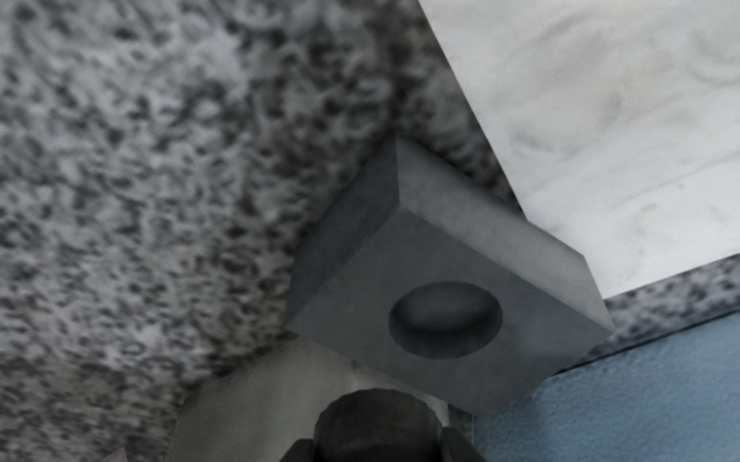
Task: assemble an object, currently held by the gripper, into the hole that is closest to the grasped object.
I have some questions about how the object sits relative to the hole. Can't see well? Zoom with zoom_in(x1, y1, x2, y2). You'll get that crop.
zoom_in(160, 42, 580, 462)
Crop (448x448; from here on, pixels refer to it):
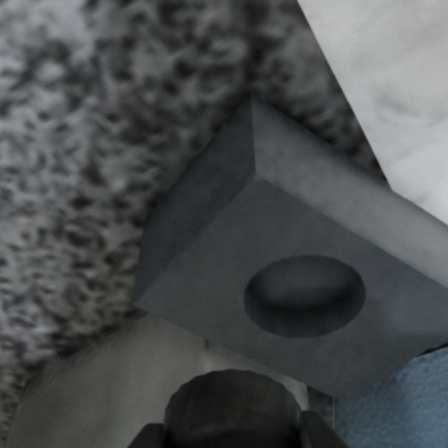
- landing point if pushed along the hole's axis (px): (231, 298)
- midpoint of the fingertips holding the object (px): (231, 446)
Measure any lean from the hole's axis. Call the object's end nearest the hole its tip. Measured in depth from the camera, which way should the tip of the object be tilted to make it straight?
Toward the camera
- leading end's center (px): (233, 417)
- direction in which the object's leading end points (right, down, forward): [0.01, -0.48, 0.88]
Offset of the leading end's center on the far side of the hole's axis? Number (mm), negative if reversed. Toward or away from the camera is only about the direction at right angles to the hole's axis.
-1.7
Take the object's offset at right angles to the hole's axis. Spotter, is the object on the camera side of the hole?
Yes
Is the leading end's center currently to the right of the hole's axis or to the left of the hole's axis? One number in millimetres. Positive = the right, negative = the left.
-16.2
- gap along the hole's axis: 29.7 mm
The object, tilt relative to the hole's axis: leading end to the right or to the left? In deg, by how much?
0°
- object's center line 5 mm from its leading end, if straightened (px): (233, 442)
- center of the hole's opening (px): (304, 299)
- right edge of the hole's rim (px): (366, 295)
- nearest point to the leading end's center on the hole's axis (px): (320, 417)
